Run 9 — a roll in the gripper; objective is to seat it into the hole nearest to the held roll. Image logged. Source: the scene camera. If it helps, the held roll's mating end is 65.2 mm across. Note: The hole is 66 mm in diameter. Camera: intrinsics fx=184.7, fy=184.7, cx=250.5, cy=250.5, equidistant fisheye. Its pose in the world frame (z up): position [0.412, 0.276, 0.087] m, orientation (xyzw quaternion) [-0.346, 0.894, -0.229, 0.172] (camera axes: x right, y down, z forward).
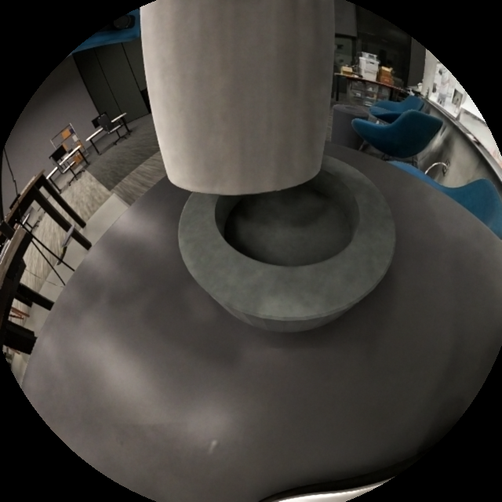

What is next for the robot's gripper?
Tilt the roll's back end 7° left and 8° closer to the camera, pivoting on its leading end. Shift the roll 17 mm right and 12 mm closer to the camera. Then slide it straight in.
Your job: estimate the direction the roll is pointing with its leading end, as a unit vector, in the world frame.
[-0.02, 0.18, -0.98]
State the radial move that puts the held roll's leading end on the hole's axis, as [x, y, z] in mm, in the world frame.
[-20.0, -3.9, 0.0]
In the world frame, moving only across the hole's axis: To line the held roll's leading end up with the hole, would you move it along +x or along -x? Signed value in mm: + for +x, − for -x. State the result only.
-20
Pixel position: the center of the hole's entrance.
(287, 200)
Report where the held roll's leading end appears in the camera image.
(243, 157)
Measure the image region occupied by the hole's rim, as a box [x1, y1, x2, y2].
[214, 162, 359, 266]
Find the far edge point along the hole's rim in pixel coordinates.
(278, 162)
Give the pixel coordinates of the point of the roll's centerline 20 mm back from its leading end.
(240, 112)
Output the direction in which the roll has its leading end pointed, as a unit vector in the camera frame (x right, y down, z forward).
[0.03, 0.65, 0.76]
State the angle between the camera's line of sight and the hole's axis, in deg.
48
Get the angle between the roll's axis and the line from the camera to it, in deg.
70
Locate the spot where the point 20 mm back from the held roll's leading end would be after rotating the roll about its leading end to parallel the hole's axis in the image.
(233, 114)
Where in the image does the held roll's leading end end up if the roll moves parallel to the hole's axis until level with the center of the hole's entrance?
(249, 188)
